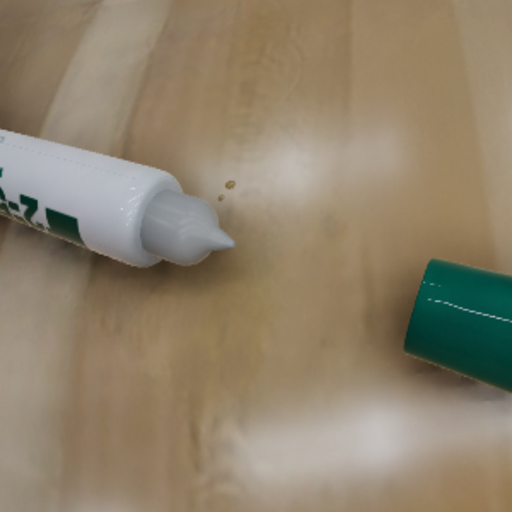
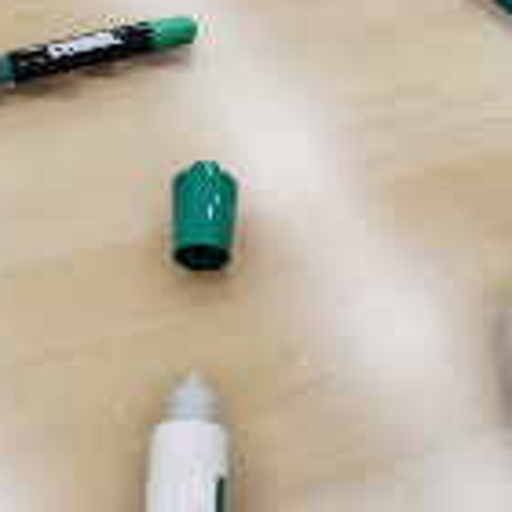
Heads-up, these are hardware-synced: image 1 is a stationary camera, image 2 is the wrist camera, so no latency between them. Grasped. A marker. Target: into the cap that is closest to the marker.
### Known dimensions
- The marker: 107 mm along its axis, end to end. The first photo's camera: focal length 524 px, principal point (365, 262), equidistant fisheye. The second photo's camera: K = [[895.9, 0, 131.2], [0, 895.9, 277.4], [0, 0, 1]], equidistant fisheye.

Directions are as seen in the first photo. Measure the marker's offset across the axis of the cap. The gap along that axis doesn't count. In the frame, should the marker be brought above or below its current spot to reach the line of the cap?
Below
